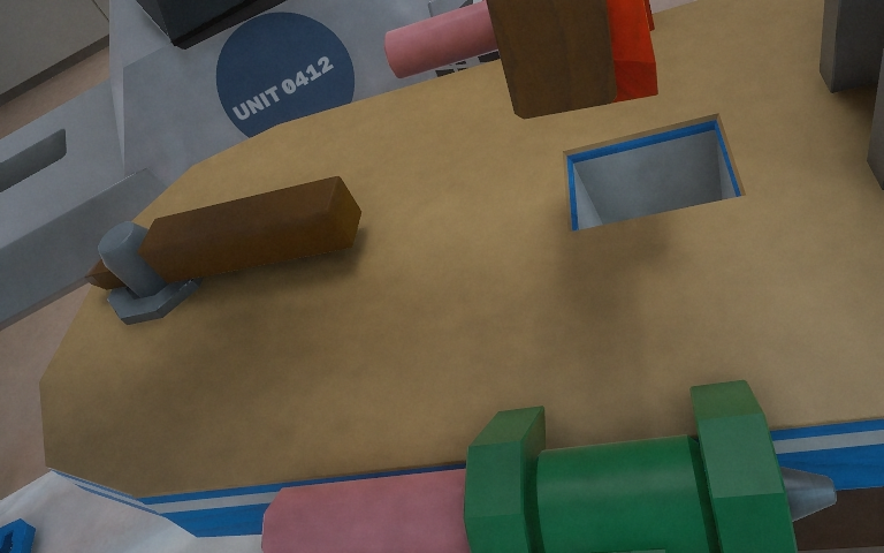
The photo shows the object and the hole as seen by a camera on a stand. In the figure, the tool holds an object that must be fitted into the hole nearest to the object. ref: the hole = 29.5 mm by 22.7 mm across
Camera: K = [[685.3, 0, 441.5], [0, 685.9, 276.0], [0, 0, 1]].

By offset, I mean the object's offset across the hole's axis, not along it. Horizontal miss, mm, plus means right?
-6.6 mm

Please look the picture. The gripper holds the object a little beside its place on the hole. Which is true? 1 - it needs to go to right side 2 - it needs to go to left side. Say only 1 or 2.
1

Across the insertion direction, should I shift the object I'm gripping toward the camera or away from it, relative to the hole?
I should shift it away from the camera.

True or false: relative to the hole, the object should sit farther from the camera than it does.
True

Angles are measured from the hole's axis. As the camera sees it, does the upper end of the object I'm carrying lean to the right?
Yes

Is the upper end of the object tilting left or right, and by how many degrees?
Right, 4.6 degrees

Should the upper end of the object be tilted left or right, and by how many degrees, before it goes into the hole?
Left, 4.6 degrees
